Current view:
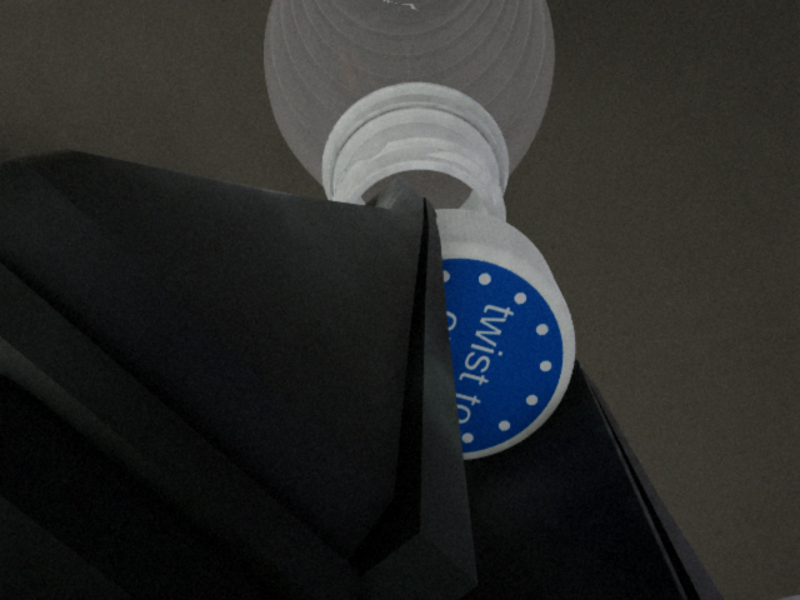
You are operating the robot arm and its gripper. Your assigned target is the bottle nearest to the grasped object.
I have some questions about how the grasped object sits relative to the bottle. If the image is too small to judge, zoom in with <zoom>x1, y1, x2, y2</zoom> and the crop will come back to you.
<zoom>260, 70, 620, 430</zoom>
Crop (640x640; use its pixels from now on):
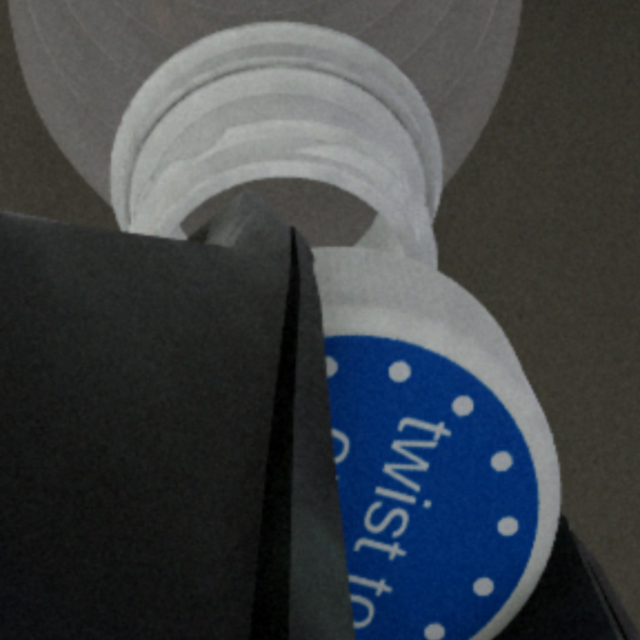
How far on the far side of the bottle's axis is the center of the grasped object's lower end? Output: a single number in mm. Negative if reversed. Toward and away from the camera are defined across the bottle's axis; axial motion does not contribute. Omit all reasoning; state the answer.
4.1
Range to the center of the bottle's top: 12.1 cm
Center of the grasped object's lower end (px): (336, 433)
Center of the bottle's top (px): (282, 293)
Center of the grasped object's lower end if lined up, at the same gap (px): (290, 395)
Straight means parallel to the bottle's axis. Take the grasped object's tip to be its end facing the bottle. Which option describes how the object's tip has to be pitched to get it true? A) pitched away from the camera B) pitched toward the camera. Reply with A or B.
B
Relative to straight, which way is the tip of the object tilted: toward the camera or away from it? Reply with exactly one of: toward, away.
away
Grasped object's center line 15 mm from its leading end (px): (348, 513)
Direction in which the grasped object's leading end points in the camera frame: [0.00, -0.35, 0.94]
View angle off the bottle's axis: 32°
